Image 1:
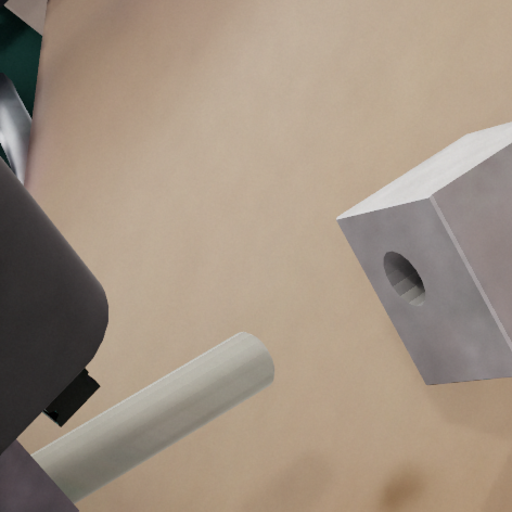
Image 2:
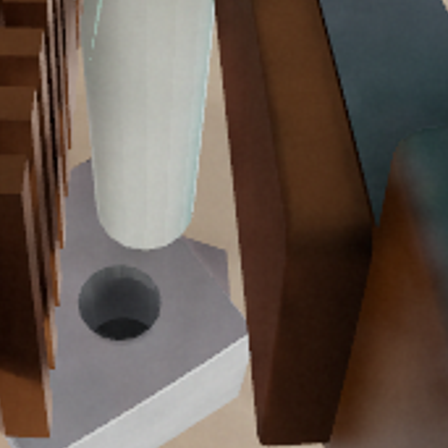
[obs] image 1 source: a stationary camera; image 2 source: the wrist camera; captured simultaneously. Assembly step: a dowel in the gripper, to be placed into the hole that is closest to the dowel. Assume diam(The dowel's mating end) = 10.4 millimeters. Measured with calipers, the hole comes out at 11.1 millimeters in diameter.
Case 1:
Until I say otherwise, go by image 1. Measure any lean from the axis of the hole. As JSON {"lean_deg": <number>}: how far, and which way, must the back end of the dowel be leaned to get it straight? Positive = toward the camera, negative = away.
{"lean_deg": -2}
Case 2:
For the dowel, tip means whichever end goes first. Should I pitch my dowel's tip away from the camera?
No.
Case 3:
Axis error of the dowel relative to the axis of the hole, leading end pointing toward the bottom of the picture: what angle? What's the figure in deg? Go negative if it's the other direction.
2
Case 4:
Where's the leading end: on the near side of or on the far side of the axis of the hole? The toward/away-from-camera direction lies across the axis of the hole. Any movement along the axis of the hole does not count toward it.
far side
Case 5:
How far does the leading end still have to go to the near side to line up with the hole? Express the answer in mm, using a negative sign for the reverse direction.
2.2
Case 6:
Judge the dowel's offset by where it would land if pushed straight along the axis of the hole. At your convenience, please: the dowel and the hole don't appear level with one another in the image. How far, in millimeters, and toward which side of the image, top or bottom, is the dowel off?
Toward the top, 2.8 mm
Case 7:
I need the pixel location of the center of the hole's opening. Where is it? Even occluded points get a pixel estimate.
[404, 278]
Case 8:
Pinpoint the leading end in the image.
[259, 356]
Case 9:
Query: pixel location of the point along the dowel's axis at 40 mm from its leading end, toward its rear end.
[69, 469]
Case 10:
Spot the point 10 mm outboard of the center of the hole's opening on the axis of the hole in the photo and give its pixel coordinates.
[362, 306]
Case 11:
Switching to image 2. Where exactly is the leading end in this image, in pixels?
[145, 208]
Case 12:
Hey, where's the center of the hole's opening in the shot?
[119, 302]
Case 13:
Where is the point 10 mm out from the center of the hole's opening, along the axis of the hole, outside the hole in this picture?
[117, 275]
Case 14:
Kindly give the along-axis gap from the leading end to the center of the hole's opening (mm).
30.7 mm
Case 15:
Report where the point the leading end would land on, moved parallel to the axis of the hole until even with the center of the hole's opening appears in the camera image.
[145, 305]
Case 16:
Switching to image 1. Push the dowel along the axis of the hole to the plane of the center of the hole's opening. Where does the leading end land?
[391, 268]
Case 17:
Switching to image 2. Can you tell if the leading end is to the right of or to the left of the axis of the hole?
right
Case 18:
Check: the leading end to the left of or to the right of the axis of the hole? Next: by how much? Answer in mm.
right, 3.5 mm
